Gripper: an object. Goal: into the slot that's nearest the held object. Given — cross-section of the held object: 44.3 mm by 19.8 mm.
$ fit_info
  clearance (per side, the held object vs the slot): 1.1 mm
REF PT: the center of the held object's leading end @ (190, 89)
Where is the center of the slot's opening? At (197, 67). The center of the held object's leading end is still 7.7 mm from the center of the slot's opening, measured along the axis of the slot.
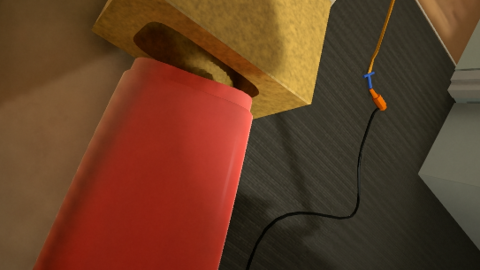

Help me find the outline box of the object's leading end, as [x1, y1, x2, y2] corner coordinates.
[133, 57, 252, 117]
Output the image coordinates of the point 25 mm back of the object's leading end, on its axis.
(168, 152)
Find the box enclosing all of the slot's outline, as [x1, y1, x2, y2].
[133, 22, 257, 102]
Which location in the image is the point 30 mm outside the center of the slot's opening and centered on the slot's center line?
(168, 145)
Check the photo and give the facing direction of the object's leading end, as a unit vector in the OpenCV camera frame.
[0.25, -0.80, 0.54]
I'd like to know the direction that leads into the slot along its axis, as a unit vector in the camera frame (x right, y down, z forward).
[0.30, -0.86, 0.41]
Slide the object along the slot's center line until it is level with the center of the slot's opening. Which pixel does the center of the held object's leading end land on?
(197, 70)
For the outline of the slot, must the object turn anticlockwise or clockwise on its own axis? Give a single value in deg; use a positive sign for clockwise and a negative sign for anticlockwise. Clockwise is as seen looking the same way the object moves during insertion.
25
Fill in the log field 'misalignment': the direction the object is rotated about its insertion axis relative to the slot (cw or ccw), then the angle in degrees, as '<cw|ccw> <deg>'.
ccw 25
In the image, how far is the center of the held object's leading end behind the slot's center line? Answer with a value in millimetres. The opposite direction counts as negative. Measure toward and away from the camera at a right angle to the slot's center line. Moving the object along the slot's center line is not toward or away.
2.2
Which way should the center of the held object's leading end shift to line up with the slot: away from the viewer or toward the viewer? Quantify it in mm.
toward, 2.2 mm
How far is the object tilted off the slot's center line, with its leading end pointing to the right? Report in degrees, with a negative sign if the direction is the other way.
-1
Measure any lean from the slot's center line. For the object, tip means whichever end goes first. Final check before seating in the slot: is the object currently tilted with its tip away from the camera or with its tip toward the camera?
It is tilted with its tip 9° away from the camera.
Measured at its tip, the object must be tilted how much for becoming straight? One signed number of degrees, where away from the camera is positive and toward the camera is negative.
-9°
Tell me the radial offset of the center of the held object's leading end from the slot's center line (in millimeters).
2.2 mm
